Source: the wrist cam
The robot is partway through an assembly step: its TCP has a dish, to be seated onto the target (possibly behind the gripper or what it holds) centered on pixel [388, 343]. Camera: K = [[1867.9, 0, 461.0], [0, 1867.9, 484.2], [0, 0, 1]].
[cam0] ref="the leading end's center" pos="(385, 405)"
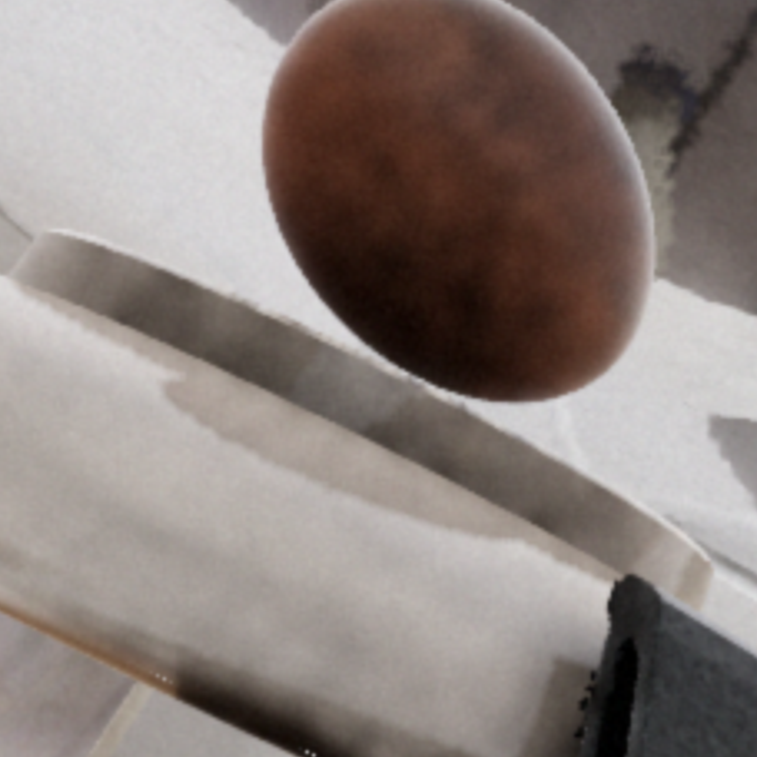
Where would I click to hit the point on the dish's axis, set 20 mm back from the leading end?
(308, 556)
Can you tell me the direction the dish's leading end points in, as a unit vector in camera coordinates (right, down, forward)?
[0.45, -0.89, 0.07]
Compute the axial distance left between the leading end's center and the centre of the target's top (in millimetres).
7
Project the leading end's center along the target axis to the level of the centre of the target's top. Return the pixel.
(418, 354)
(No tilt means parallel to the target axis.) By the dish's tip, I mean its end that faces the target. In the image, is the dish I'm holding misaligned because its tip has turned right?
No
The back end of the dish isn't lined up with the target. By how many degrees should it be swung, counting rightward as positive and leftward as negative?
-6°
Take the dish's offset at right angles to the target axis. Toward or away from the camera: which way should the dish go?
Away from the camera
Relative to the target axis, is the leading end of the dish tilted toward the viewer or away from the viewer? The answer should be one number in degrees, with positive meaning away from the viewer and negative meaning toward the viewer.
-4
